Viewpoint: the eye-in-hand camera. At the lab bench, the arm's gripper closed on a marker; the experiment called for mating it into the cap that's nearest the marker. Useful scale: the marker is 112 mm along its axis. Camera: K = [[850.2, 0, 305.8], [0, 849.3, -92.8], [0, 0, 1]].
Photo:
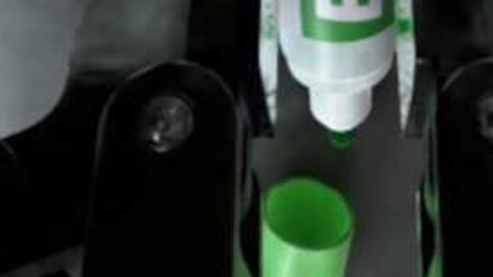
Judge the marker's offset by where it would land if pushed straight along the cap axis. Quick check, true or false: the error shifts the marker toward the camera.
False

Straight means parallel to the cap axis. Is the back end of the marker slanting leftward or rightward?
It slants leftward.

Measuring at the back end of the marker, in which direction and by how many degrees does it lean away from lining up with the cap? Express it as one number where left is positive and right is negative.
+11°

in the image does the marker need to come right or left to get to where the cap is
left

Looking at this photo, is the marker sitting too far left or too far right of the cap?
It's sitting too far right.

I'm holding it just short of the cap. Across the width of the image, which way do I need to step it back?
To the left.

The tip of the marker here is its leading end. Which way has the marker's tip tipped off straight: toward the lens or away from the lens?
Away from the lens, by 9°.

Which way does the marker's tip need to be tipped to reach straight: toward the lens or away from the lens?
Toward the lens, by 9°.

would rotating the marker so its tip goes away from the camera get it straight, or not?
no
